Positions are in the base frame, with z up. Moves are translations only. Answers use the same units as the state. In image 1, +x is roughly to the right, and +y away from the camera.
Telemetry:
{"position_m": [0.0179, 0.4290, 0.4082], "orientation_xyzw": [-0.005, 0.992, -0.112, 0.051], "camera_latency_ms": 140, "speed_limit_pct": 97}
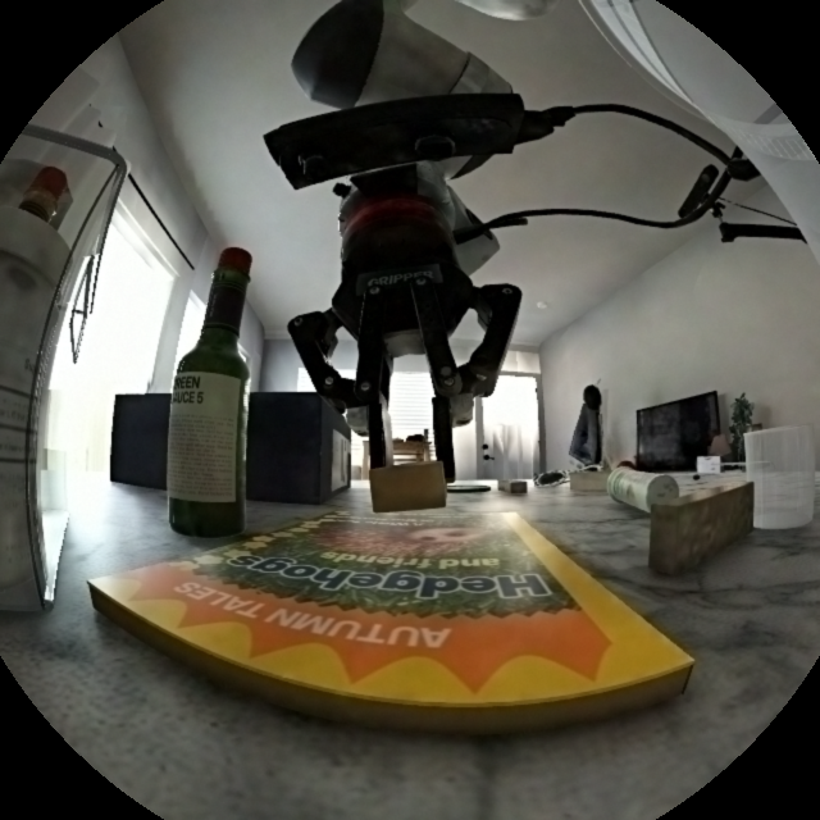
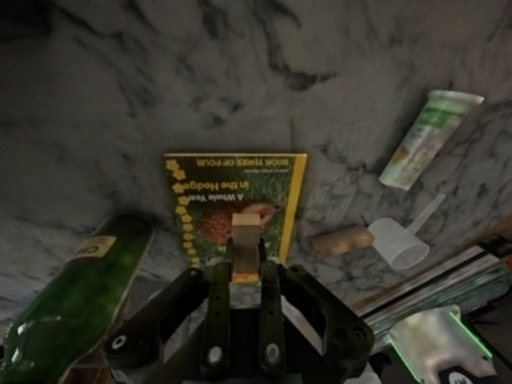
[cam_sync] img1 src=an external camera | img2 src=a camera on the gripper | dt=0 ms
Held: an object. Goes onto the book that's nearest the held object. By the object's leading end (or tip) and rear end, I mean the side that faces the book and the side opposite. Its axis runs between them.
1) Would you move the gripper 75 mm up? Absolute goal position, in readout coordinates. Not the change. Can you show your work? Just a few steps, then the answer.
Now at [0.0179, 0.4290, 0.4082]
Move by [0.0000, 0.0000, 0.0750]
x: 0.0179 + 0.0000 = 0.0179
y: 0.4290 + 0.0000 = 0.4290
z: 0.4082 + 0.0750 = 0.4832
=> [0.0179, 0.4290, 0.4832]

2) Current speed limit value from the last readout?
97%
